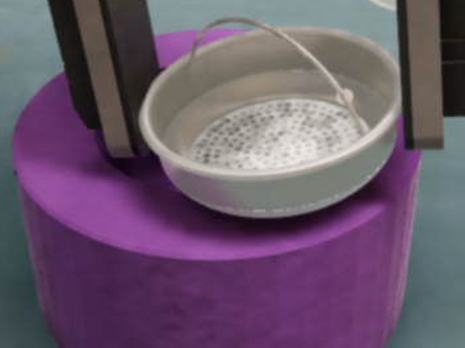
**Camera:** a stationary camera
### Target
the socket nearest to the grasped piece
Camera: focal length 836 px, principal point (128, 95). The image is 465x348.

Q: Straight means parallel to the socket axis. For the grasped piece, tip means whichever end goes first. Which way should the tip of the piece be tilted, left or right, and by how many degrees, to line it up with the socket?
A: Left, 9 degrees
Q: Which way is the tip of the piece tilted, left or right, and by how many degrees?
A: Right, 9 degrees
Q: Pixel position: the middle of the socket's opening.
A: (211, 119)
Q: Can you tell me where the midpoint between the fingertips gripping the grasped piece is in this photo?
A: (271, 115)
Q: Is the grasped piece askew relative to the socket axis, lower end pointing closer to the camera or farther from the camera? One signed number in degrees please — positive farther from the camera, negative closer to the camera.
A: 1
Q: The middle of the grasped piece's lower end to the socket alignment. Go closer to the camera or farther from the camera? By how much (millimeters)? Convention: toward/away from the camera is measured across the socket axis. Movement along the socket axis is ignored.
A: farther, 17.1 mm
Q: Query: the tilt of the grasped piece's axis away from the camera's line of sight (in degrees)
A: 53°
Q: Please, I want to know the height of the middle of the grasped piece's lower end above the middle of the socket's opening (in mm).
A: 2.9 mm
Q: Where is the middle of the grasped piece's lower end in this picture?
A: (278, 153)
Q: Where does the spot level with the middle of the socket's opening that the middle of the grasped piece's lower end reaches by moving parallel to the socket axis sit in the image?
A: (278, 164)
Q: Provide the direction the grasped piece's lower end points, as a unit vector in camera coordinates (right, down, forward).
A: [0.23, 0.83, 0.52]
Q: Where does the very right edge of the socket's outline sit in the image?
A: (333, 118)
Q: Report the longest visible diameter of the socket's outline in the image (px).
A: 241 px
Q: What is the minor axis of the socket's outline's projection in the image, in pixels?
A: 132 px
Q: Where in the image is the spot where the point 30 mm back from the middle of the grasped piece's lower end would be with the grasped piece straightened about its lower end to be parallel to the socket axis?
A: (280, 21)
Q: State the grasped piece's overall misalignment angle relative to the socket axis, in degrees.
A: 9°
